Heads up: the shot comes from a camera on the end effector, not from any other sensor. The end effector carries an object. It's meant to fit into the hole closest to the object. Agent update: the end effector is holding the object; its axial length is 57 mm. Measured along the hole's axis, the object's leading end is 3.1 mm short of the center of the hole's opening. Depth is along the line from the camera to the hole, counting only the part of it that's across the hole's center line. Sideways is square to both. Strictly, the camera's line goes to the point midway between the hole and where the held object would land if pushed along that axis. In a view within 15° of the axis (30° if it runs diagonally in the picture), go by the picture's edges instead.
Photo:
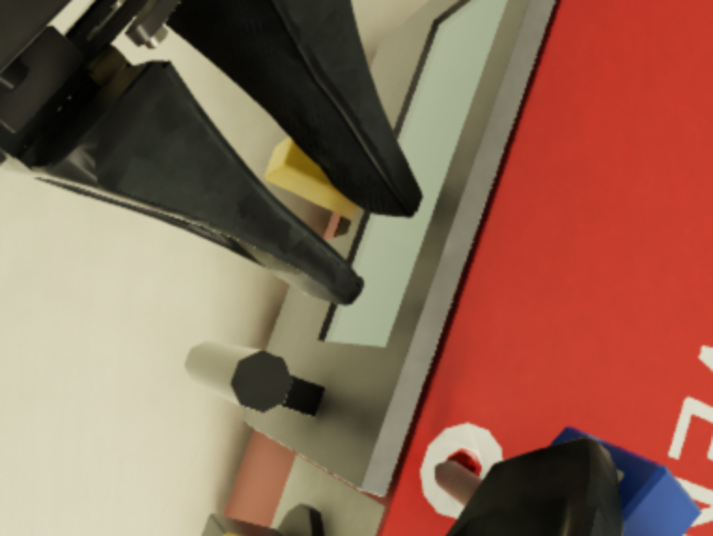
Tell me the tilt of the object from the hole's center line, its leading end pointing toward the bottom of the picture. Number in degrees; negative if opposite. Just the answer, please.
-7
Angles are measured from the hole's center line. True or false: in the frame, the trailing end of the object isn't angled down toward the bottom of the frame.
False
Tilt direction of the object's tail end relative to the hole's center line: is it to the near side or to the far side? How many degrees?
2 degrees to the near side
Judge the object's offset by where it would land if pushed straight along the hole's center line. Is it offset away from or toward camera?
Toward
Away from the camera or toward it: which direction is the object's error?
Toward the camera.
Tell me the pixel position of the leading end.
(438, 467)
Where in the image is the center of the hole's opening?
(463, 471)
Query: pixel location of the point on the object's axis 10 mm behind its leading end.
(459, 482)
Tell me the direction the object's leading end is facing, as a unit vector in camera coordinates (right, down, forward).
[-0.37, -0.14, 0.92]
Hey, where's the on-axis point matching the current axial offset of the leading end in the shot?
(470, 473)
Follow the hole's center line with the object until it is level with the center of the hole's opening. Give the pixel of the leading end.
(432, 465)
